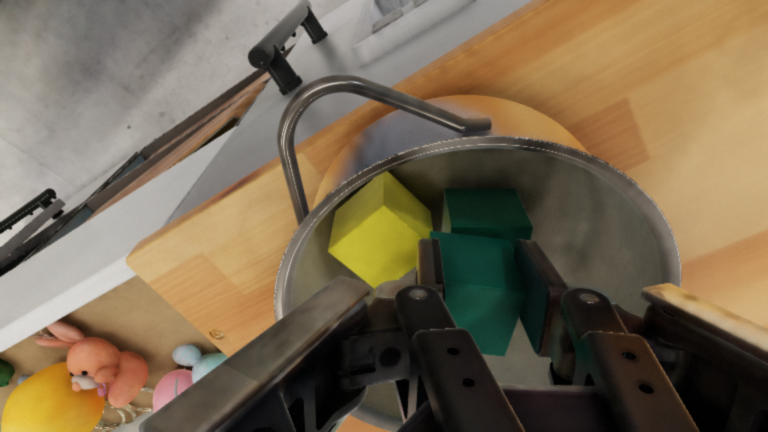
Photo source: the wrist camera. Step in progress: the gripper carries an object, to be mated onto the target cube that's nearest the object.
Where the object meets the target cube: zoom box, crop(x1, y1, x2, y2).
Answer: crop(380, 80, 650, 350)
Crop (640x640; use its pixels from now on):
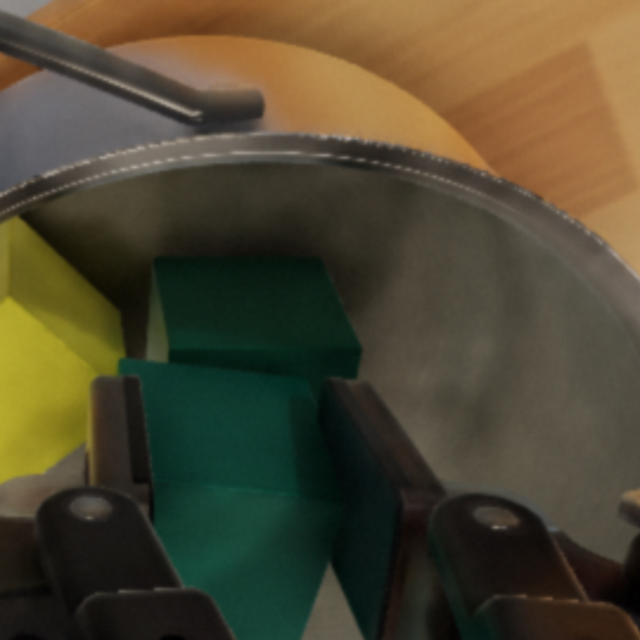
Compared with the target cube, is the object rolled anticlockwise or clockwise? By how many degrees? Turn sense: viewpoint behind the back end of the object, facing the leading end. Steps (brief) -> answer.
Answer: Across its leading end, its midline runs from [102, 432] to [284, 452]
Matched to the target cube, that would run from [101, 442] to [286, 442]
So it's rolled about 7° clockwise
Answer: clockwise, 7°
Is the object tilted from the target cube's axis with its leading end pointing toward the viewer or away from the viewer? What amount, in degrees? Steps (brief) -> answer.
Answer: Leading end at [193, 442]
20 mm back along its center line: [210, 527]
If it were straight, that would be at [210, 528]
The difference has a component of 0.9 px toward the viewer
At about 5.23 px/mm, that's 0.9 / 5.23 = 0.2 mm
Its back end leans asin(0.2 / 20) = 1° that way, so its leading end points away from the viewer
Answer: away, 1°
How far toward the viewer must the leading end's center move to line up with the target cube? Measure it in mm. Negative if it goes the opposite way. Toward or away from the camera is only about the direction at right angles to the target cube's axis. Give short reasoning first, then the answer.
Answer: Leading end at [193, 442], target cube at [256, 425]
Gap along the axis ≈ 0.6 mm
Pushed straight on, it lands at [193, 440]
Its miss has a component of 1.2 px away from the viewer
Scale that way ≈ 5.0 px/mm
Offset = 1.2 / 5.0 = 0.2 mm
Answer: 0.2
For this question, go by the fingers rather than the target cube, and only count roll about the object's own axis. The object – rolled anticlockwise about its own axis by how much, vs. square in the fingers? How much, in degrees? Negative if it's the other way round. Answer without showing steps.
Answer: -5
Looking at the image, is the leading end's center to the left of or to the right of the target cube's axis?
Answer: left
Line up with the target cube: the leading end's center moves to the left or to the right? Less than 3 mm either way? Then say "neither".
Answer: right
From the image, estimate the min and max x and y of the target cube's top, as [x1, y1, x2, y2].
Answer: [157, 346, 365, 497]
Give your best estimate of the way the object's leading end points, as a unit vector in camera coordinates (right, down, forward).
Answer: [0.02, -0.52, 0.85]
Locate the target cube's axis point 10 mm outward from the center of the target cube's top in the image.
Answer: [267, 465]
